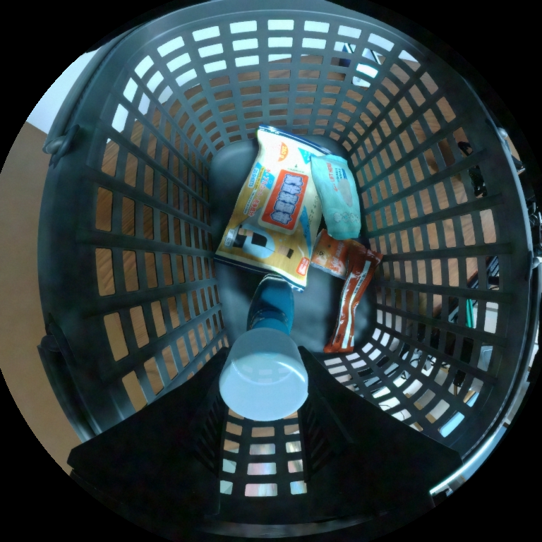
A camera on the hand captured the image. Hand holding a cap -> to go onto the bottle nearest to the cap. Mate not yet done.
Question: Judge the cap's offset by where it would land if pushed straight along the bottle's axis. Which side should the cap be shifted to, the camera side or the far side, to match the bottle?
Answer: The far side, 2 mm.
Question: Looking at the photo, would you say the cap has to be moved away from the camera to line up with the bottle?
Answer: Yes
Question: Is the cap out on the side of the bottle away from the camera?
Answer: No
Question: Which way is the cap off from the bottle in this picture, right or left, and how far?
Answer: Left, 2 mm
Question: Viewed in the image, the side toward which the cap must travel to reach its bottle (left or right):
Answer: Right
